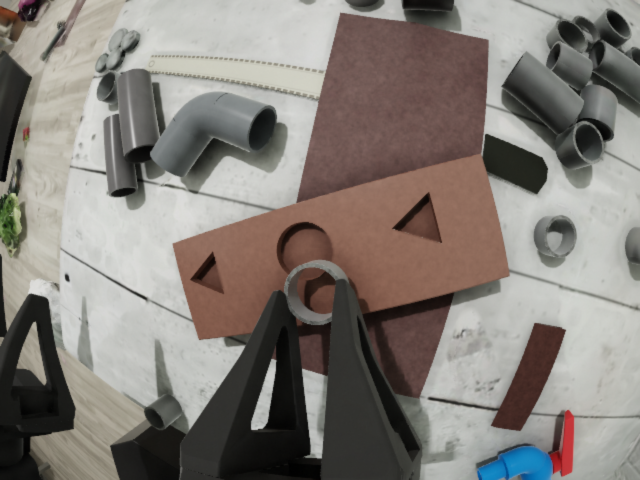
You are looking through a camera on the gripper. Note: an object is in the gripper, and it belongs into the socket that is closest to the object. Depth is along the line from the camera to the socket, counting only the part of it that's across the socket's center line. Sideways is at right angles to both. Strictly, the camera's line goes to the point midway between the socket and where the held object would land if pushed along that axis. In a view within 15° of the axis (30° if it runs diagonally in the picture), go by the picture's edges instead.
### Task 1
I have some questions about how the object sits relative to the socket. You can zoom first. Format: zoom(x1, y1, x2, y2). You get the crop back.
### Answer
zoom(240, 190, 440, 390)
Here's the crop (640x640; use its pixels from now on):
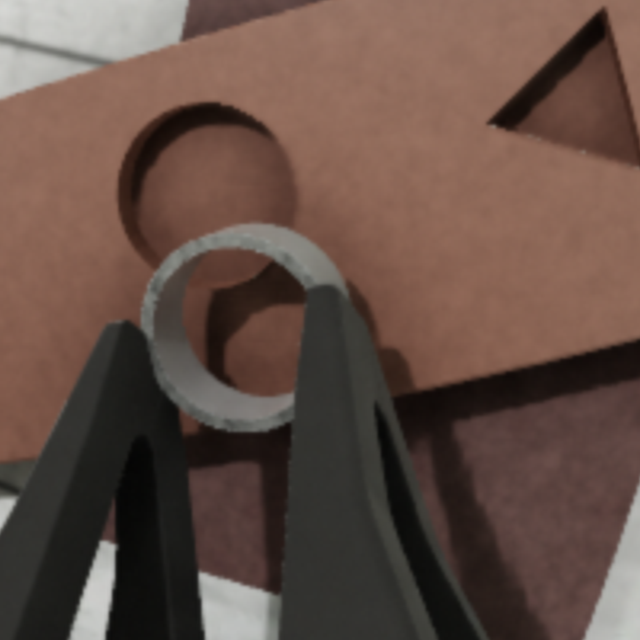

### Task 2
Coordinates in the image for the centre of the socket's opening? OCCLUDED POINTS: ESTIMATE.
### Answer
(204, 196)

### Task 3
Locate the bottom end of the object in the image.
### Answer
(259, 317)

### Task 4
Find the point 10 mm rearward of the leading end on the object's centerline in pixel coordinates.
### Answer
(236, 333)

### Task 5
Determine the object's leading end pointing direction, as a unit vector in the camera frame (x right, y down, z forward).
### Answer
[0.31, -0.06, 0.95]

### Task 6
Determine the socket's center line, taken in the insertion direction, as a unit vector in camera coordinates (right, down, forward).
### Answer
[0.22, -0.06, 0.97]

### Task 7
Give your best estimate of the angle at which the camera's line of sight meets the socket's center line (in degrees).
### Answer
17

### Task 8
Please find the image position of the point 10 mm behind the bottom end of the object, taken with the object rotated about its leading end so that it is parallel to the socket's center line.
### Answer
(242, 333)

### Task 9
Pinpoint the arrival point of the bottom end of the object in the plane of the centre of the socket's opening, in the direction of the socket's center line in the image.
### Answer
(275, 302)
